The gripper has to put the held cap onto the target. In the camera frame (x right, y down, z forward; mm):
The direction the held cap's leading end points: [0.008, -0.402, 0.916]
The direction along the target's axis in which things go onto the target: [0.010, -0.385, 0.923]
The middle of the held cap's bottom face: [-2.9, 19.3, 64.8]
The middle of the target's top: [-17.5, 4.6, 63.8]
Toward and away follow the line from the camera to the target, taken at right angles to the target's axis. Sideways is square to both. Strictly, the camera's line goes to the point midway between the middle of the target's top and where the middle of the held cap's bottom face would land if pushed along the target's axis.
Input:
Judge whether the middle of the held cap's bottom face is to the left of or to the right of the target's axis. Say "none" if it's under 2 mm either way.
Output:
Right
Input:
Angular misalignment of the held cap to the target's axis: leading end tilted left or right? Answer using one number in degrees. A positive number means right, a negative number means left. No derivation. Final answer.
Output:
0
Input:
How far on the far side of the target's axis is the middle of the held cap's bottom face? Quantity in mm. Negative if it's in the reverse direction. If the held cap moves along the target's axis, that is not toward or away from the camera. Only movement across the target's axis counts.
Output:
9.2
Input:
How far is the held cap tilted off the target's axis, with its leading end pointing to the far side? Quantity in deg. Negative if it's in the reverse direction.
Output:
-1
